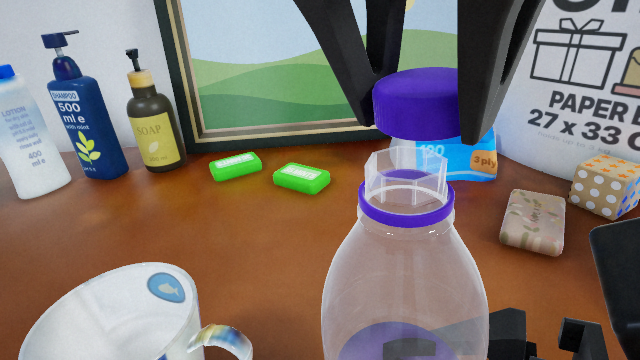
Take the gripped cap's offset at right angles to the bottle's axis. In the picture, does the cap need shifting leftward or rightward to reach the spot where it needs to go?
It needs shifting leftward.
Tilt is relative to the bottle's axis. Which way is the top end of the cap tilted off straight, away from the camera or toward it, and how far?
Toward the camera, 4 degrees
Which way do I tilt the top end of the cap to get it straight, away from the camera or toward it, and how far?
Away from the camera, 4 degrees
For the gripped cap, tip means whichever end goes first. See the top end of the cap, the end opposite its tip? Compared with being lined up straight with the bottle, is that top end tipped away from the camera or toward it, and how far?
Toward the camera, 4 degrees.
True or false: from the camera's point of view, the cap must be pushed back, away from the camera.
False
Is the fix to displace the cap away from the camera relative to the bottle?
No
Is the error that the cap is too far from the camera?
Yes
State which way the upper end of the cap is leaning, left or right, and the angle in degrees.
Left, 2 degrees
